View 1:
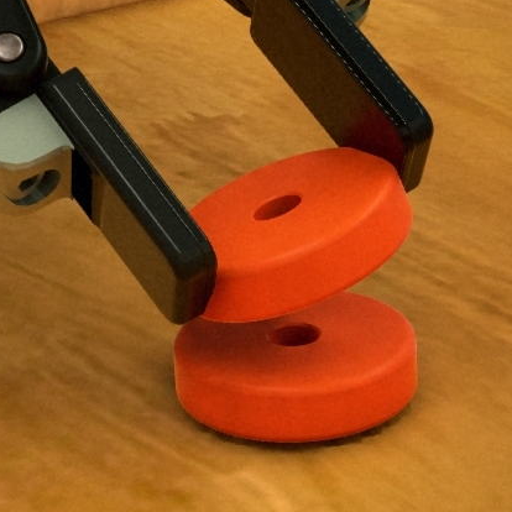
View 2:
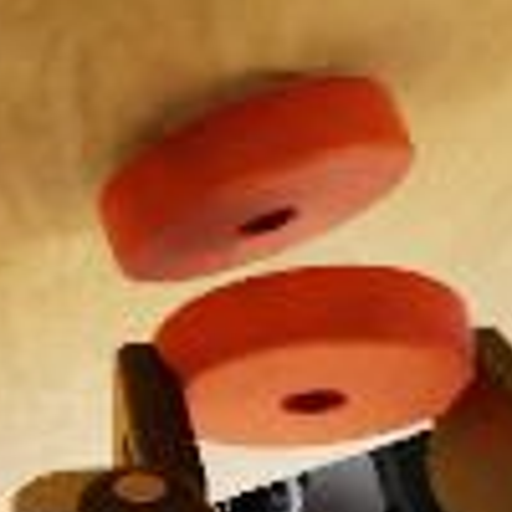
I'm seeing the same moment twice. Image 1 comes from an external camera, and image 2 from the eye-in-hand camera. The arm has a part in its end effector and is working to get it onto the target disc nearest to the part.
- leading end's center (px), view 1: x=298, y=259
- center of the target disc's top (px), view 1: x=293, y=334
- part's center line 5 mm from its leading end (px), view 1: x=287, y=231
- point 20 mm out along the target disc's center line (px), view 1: x=288, y=215
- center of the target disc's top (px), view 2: x=268, y=223
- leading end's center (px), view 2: x=306, y=327
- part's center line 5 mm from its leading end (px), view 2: x=310, y=366
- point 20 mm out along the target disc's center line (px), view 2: x=326, y=378
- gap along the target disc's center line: 13.2 mm
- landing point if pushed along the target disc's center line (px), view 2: x=268, y=227
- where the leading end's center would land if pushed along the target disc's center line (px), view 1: x=302, y=337

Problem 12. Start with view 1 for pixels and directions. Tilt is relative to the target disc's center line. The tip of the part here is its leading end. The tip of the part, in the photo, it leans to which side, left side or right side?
right

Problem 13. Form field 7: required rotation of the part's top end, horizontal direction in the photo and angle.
Right, 18°

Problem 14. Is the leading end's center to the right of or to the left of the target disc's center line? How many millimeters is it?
1.3 mm right

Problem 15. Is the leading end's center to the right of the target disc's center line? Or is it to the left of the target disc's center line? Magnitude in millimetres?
1.3 mm right

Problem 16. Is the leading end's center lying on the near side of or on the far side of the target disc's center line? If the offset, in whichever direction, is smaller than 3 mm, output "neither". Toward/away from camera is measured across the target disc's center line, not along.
neither

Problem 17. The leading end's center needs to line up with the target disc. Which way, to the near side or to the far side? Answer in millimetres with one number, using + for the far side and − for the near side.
+1.4
